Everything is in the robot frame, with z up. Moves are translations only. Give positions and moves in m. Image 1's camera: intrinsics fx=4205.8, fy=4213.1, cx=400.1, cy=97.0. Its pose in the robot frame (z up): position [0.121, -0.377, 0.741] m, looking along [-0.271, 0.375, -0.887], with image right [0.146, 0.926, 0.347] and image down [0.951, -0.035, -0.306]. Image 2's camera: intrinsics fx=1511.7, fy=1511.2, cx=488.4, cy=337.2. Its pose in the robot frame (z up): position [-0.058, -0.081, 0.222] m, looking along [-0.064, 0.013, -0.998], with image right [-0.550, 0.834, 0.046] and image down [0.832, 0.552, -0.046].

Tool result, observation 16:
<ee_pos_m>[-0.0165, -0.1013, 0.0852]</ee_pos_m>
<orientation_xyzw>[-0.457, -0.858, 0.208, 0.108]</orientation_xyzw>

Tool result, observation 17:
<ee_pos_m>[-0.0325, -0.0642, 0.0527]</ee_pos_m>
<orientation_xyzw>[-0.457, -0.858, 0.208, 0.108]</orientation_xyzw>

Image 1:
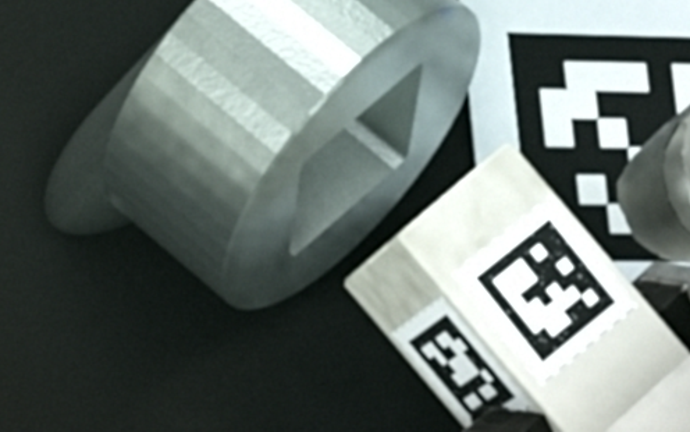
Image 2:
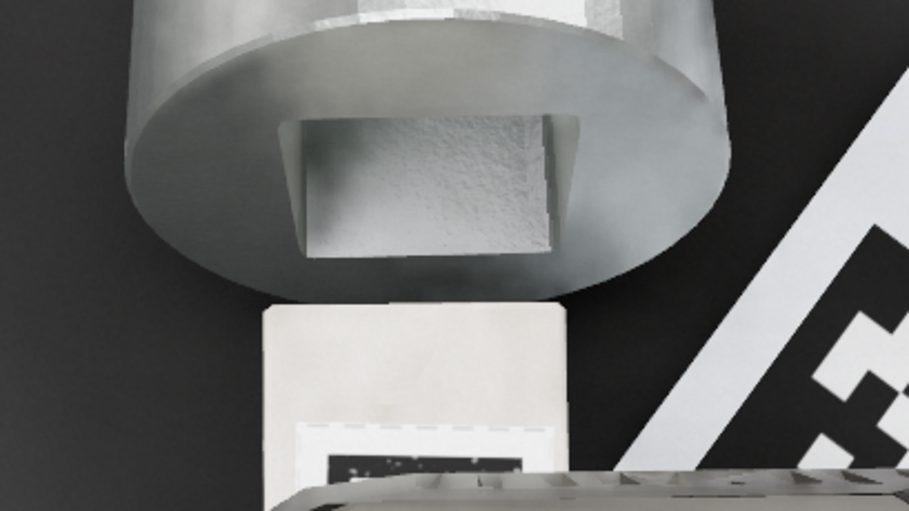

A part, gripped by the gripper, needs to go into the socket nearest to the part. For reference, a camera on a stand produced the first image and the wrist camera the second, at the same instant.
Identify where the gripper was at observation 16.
[-0.0165, -0.1013, 0.0852]

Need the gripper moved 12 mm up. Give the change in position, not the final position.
[0.0000, 0.0000, 0.0120]

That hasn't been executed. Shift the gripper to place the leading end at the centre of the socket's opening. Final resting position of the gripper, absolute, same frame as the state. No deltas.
[-0.0463, -0.0711, 0.0401]
